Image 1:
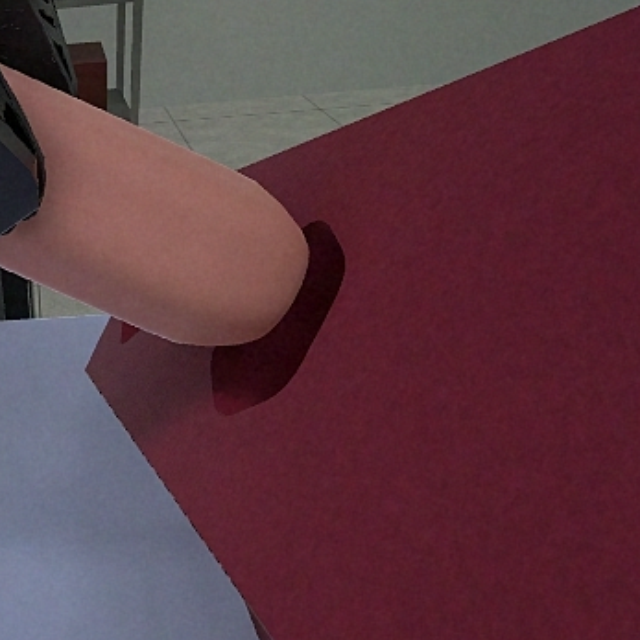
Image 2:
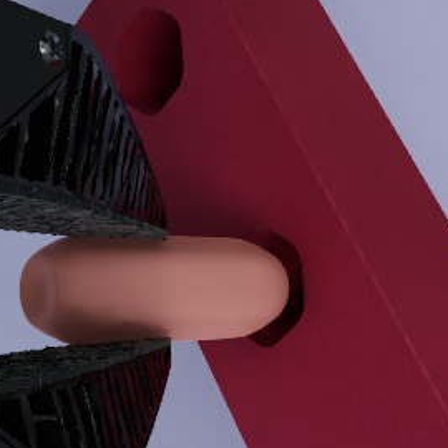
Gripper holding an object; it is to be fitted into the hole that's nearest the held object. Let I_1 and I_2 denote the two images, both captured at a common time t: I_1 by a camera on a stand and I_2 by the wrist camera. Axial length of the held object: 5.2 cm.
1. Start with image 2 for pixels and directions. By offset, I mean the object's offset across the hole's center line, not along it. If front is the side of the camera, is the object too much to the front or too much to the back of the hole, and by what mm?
Too much to the front, 4 mm.
